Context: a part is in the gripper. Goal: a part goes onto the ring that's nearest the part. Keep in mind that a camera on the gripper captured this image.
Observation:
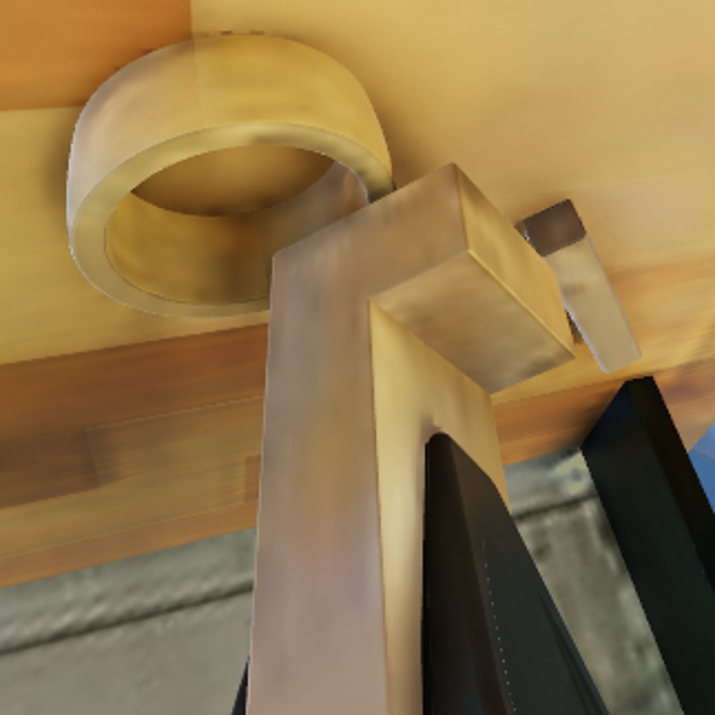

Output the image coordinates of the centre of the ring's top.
(244, 232)
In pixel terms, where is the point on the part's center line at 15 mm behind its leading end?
(431, 356)
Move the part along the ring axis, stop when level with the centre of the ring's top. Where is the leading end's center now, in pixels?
(413, 240)
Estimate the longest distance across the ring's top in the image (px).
333 px
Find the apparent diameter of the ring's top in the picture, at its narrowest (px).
192 px
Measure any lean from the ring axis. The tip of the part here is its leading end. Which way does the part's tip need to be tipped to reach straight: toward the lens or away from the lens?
Toward the lens, by 6°.
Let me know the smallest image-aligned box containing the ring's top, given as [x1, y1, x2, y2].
[68, 122, 398, 319]
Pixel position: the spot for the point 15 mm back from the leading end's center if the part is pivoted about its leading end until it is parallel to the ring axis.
(450, 358)
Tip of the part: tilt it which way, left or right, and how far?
9° to the left
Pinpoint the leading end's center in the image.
(420, 262)
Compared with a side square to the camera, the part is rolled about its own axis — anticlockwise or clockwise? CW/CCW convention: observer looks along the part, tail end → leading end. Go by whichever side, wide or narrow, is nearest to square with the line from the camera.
Anticlockwise
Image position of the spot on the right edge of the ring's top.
(398, 194)
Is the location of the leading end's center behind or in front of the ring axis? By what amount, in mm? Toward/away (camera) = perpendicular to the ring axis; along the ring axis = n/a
Behind, 12 mm
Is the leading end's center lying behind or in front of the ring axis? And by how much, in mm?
Behind, 12 mm
